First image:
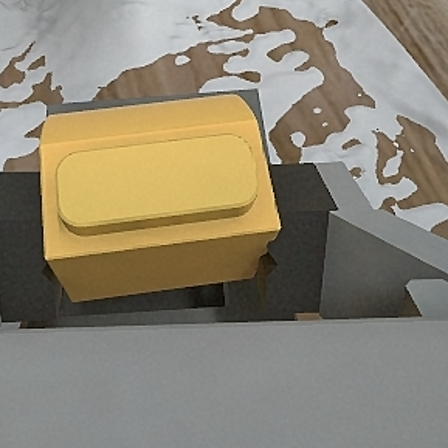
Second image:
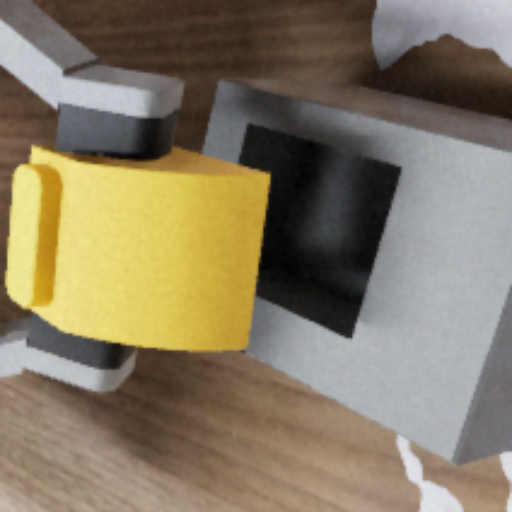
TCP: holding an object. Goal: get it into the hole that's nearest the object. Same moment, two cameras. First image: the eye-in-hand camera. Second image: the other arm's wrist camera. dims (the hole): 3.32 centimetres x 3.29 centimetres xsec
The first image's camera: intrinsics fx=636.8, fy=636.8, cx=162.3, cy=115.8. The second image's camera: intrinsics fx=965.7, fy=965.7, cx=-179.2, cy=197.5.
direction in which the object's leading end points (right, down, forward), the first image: [0.00, 0.46, 0.89]
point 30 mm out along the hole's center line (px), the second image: [187, 233]
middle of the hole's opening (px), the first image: [144, 236]
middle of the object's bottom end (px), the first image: [152, 204]
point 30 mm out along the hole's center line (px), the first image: [128, 156]
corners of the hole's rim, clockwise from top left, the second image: [247, 122], [402, 167], [351, 340], [210, 274]
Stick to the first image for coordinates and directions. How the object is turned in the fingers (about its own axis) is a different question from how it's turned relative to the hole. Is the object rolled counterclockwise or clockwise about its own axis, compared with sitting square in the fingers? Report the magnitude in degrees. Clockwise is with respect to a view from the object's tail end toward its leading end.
counterclockwise, 6°
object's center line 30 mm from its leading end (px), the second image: [59, 247]
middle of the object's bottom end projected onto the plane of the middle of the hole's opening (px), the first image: [160, 254]
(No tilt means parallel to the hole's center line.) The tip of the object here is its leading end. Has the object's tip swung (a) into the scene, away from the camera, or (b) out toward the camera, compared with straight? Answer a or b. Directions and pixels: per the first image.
a
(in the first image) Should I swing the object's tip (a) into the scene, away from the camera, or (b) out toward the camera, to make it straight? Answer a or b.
b
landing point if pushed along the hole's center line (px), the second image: [274, 234]
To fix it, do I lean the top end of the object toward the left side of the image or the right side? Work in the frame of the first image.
Left side
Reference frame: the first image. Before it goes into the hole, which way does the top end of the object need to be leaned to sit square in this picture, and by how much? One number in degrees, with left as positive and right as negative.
2°
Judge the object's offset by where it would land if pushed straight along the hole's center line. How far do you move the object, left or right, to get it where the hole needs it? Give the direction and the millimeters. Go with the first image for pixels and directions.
2.6 mm left
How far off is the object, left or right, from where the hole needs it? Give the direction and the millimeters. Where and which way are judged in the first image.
2.6 mm right
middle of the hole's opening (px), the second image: [297, 226]
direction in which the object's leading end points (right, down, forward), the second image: [0.96, -0.03, 0.27]
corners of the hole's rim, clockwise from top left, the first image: [71, 176], [215, 166], [230, 306], [62, 316]
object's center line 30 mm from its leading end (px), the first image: [149, 134]
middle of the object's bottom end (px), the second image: [202, 239]
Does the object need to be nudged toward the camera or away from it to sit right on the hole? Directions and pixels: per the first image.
Away from it
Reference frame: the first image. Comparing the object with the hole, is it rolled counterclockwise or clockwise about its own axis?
counterclockwise
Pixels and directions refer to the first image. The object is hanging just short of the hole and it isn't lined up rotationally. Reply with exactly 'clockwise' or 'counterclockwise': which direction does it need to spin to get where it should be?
clockwise
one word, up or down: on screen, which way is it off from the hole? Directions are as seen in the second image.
down
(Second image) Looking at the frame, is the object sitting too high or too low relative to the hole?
Too low
